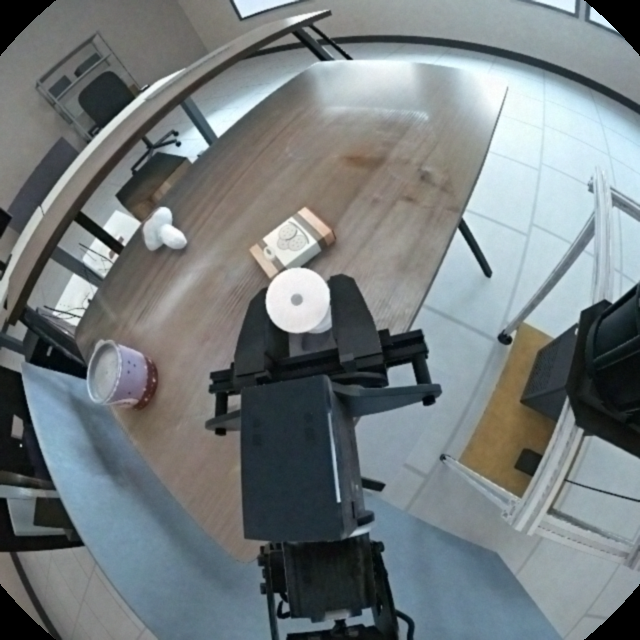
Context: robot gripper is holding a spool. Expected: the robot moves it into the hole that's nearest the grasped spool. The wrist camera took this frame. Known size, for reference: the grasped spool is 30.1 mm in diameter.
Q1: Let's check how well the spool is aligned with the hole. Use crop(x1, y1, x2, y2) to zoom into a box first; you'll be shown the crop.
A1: crop(220, 220, 390, 390)
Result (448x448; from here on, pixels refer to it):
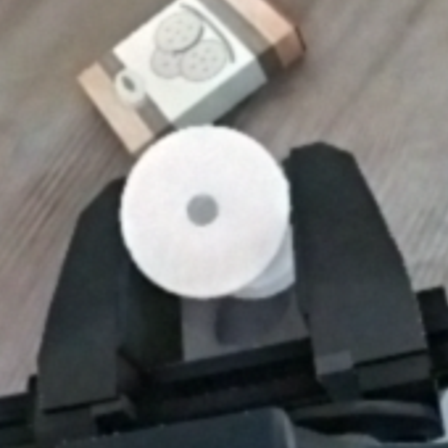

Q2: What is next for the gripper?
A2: Tilt the spool's upper end 6° left and 19° up in the image, pivoting on its bottom. Move the spool 7.4 mm left and 8.2 mm down in the image. Then guide it straight in.

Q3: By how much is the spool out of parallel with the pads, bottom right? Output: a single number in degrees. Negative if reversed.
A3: -2
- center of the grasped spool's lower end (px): x=251, y=234
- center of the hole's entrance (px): x=234, y=284
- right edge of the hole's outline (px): x=295, y=278
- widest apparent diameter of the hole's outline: 126 px
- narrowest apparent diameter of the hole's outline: 112 px
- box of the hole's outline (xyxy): [175, 226, 295, 345]
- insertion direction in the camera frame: [0.28, 0.36, 0.89]
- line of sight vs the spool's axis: 11°
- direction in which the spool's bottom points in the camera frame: [0.16, 0.04, 0.99]
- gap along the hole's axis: 10.0 mm
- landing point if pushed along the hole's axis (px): x=263, y=250
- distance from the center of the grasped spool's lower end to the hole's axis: 11.0 mm
